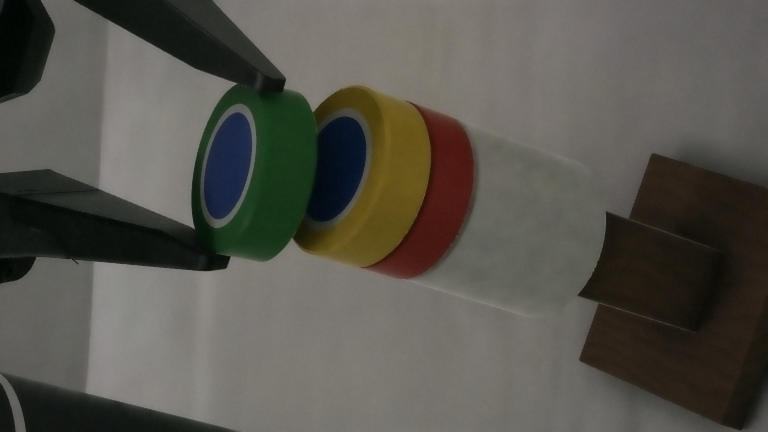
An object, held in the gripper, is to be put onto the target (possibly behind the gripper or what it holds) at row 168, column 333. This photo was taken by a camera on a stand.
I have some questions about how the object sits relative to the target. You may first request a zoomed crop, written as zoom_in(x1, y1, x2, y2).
zoom_in(140, 20, 480, 360)
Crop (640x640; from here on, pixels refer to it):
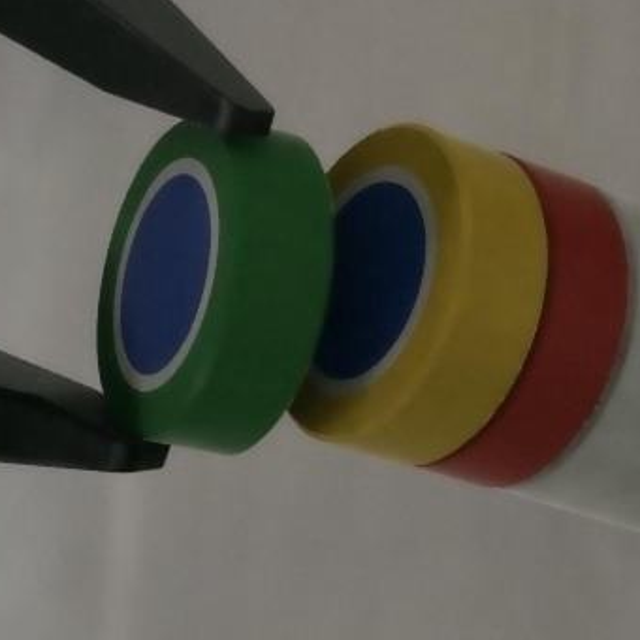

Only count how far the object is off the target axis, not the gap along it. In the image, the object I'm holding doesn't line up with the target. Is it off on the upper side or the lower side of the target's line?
lower

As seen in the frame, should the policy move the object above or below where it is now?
Above

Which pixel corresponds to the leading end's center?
(260, 295)

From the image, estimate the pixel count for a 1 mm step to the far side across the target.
4.5

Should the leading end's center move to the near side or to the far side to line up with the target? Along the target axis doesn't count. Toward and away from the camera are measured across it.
Near side

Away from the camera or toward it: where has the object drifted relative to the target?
Away from it

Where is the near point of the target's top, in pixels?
(452, 308)

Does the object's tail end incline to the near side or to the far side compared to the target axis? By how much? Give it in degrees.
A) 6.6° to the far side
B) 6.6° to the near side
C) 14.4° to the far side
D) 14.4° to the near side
A

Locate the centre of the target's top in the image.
(363, 280)

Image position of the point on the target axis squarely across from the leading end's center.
(321, 266)

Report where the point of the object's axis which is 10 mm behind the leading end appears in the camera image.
(187, 279)

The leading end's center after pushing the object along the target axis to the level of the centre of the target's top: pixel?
(301, 308)

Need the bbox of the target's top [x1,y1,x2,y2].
[265, 122, 467, 442]
